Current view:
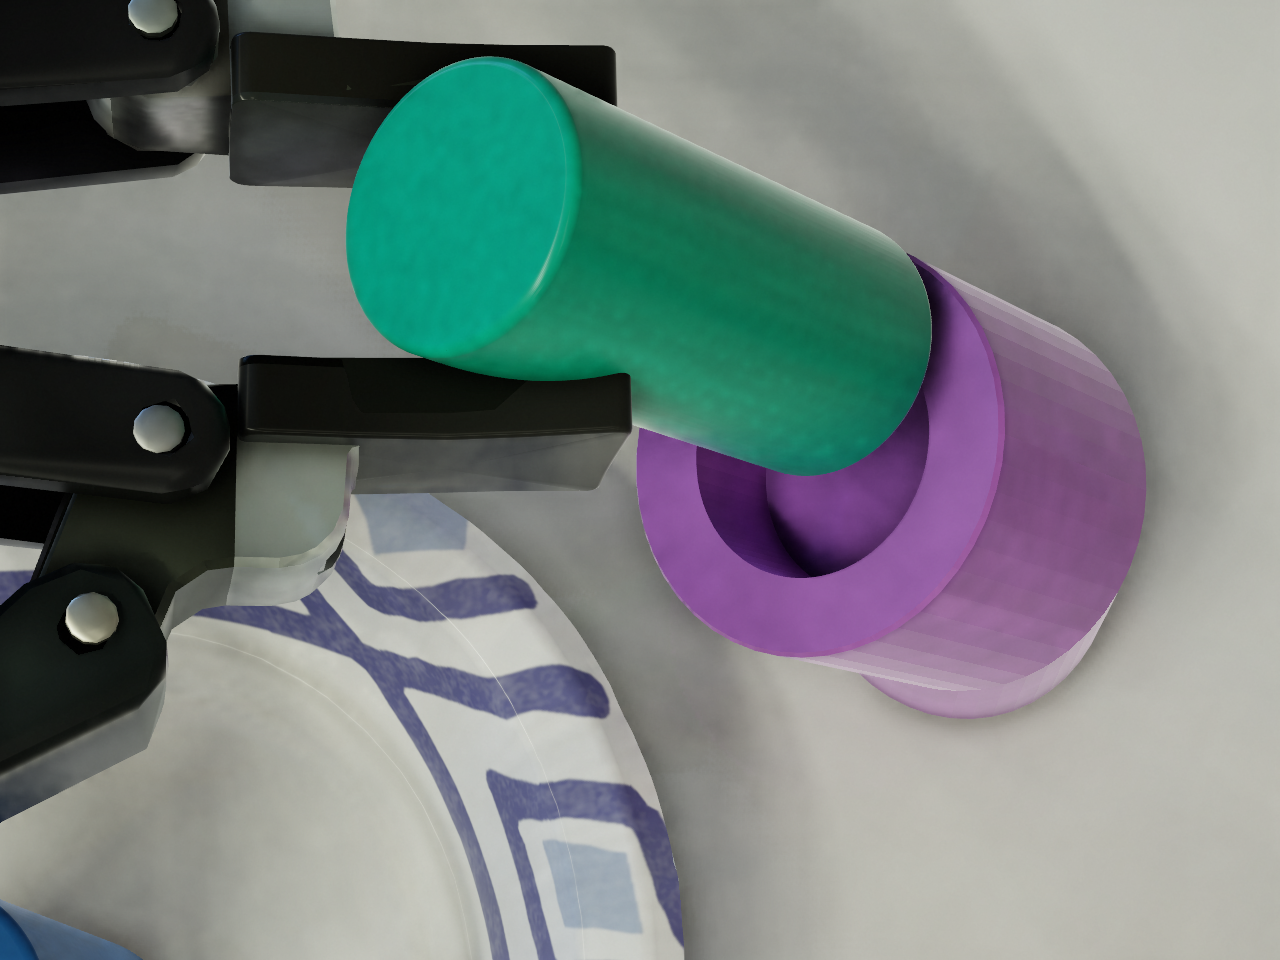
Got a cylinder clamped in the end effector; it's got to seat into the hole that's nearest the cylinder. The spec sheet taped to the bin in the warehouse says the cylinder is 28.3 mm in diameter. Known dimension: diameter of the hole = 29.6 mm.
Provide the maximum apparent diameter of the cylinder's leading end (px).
261 px
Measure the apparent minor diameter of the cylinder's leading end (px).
208 px
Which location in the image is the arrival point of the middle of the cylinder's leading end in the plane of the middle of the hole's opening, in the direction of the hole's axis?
(840, 356)
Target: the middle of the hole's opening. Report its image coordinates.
(809, 444)
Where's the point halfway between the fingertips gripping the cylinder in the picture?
(608, 280)
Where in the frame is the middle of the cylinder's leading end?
(824, 349)
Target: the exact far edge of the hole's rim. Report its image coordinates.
(706, 404)
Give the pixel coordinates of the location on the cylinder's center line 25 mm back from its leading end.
(687, 295)
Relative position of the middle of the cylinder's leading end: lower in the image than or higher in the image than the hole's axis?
higher
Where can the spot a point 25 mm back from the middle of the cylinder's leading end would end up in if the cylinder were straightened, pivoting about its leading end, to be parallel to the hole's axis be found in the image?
(699, 299)
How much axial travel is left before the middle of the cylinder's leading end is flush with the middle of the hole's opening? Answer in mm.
4 mm
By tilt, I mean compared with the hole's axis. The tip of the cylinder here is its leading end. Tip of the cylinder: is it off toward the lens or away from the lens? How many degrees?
Toward the lens, 4°
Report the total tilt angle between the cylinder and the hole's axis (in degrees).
4°
